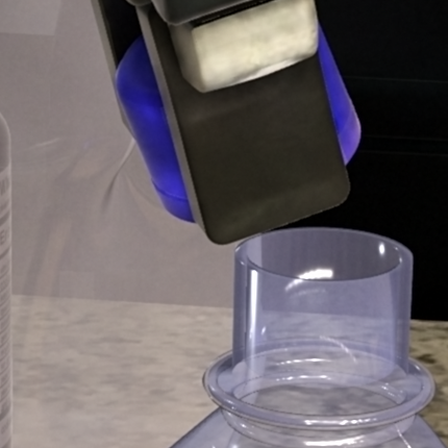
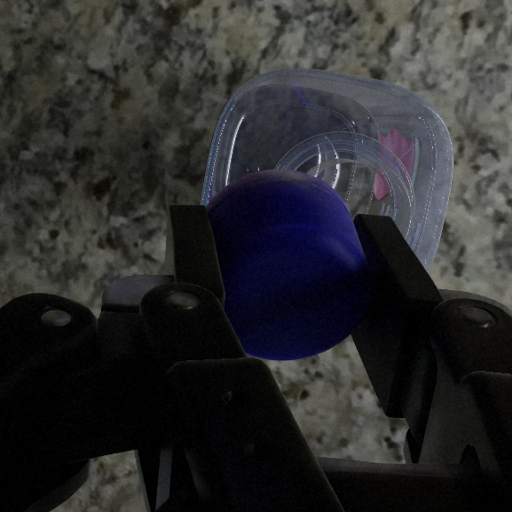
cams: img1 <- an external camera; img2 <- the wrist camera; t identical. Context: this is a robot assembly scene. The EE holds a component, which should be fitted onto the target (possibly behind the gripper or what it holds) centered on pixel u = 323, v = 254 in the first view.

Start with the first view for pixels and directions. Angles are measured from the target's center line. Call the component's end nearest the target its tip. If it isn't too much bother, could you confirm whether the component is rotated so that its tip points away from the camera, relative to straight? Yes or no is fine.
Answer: Yes
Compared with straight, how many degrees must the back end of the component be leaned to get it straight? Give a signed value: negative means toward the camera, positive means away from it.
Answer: +14.3°
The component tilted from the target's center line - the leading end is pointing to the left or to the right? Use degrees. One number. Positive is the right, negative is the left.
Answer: 20.6
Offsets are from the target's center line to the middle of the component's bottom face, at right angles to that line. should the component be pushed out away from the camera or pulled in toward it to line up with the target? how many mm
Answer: pulled in toward the camera, 13.6 mm
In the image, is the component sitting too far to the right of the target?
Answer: No
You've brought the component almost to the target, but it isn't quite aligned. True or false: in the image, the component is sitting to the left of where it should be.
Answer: True
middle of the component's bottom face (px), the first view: [260, 162]
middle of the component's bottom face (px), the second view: [273, 236]
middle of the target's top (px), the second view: [350, 214]
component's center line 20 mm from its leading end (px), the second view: [287, 297]
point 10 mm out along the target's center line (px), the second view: [358, 220]
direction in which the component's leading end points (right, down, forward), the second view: [0.03, -0.49, 0.87]
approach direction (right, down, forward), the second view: [0.12, -0.09, 0.99]
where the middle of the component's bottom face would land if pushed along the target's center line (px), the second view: [270, 230]
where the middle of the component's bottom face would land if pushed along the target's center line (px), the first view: [258, 222]
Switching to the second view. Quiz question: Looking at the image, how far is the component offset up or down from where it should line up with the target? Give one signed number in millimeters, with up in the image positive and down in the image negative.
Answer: -3.6 mm
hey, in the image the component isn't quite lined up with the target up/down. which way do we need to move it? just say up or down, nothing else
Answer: up
